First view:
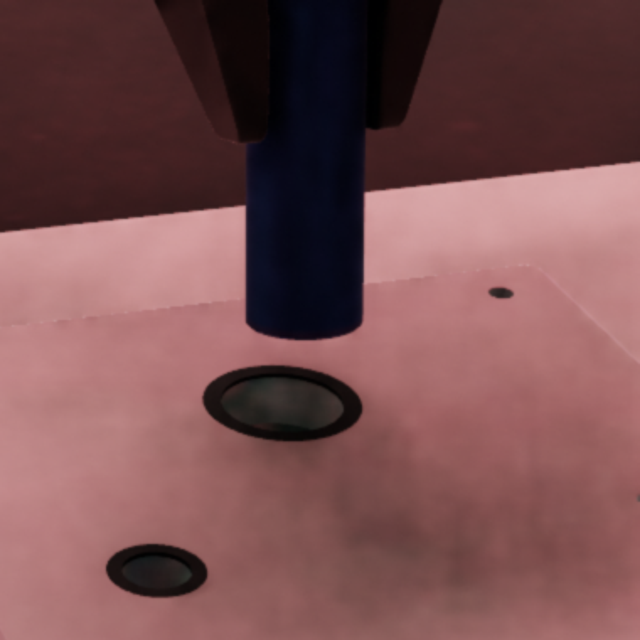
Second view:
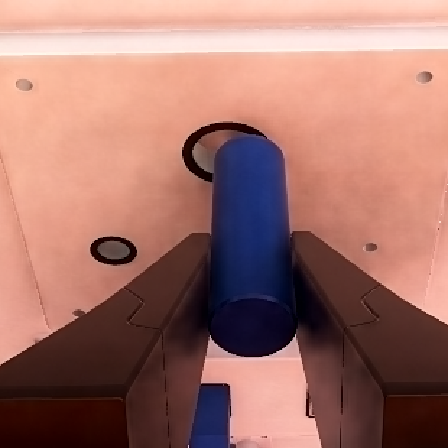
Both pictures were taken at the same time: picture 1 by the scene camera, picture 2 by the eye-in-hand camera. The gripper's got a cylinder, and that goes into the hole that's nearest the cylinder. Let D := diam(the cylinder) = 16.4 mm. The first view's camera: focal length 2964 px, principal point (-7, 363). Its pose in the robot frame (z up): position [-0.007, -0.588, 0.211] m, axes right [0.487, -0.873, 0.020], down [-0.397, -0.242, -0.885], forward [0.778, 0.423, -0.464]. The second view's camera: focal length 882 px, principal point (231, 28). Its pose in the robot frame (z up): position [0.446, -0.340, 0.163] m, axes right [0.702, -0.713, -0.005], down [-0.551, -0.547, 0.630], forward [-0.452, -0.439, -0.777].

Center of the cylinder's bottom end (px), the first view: (304, 323)
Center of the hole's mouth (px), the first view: (282, 402)
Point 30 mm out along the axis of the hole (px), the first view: (296, 206)
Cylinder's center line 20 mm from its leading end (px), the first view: (305, 185)
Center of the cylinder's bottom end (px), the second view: (249, 162)
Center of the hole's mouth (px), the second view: (227, 154)
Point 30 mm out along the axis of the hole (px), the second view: (226, 257)
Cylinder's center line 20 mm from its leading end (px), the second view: (250, 220)
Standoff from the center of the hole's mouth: 8.5 mm
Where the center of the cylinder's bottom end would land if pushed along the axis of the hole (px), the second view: (248, 135)
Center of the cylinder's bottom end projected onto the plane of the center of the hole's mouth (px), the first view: (300, 376)

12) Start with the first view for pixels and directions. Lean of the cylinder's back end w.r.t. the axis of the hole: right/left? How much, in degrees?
4 degrees left

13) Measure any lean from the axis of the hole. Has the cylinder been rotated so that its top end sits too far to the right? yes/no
no

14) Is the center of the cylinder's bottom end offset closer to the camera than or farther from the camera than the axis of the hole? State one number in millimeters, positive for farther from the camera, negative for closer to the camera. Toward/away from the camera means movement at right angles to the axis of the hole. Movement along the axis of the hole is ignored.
8.0

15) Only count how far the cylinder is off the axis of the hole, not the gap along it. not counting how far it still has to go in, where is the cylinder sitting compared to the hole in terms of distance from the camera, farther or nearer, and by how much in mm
farther, 8.0 mm

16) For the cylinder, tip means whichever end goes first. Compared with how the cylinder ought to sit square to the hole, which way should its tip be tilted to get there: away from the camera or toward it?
Away from the camera

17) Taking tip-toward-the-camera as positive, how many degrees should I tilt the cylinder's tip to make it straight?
-9 degrees
